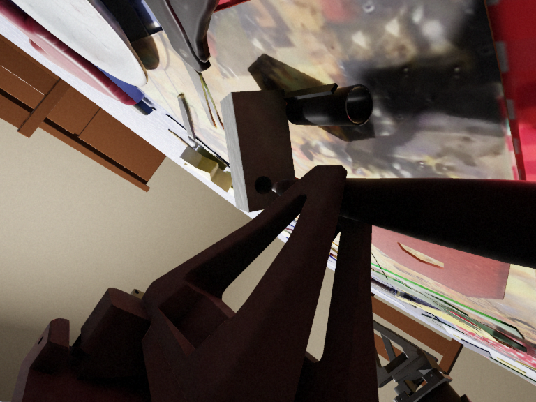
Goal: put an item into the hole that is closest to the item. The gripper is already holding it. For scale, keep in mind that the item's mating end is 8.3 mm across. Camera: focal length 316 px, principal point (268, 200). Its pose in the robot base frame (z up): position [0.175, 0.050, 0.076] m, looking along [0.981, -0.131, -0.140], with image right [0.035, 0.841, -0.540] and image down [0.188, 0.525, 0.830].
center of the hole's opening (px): (263, 185)
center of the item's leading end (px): (270, 186)
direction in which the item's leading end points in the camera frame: [-0.49, -0.11, 0.87]
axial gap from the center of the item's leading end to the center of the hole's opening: 2.3 mm
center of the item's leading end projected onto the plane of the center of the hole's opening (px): (268, 186)
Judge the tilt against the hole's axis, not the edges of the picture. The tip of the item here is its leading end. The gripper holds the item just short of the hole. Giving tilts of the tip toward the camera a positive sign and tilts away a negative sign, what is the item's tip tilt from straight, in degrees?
+7°
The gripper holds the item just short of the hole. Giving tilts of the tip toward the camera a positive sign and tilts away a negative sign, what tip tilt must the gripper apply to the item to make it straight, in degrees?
-7°
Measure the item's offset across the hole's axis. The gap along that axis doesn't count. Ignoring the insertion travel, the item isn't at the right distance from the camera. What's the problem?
It's too far from the camera.
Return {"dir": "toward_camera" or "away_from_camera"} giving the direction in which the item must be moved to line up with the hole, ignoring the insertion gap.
{"dir": "toward_camera"}
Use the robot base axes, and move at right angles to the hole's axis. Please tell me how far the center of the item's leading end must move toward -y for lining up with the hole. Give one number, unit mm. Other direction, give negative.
2.3
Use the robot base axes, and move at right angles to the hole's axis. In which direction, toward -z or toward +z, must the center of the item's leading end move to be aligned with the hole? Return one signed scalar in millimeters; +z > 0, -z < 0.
1.3
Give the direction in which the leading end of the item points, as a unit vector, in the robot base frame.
[0.81, -0.58, 0.05]
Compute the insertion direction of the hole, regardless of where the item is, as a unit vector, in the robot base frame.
[0.88, -0.48, 0.00]
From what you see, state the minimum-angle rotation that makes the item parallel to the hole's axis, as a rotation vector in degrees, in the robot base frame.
[1, 2, 7]
